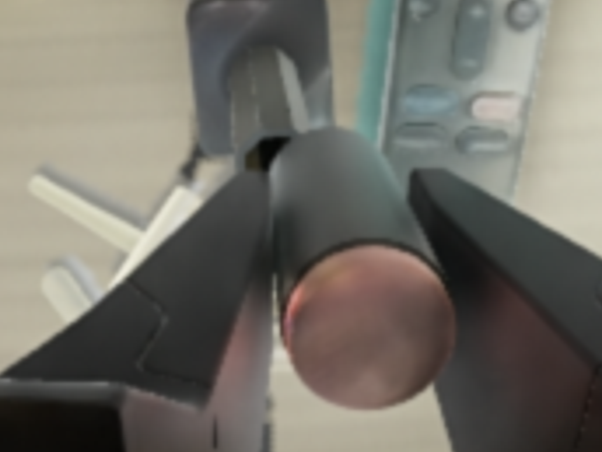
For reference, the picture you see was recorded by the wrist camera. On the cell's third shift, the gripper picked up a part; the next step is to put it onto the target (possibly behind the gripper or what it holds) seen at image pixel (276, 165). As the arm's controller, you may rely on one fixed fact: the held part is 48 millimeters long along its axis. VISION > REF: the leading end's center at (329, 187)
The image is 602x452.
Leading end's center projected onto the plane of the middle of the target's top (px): (320, 152)
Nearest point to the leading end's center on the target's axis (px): (282, 201)
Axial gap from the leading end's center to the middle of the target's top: 12 mm
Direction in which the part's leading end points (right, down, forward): [-0.02, -0.16, 0.99]
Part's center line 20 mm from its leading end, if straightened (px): (350, 262)

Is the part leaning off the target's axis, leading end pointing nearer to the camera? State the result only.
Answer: No

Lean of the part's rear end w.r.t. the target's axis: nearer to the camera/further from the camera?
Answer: Nearer
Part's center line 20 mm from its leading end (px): (343, 237)
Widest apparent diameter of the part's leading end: 125 px
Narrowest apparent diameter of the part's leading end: 118 px
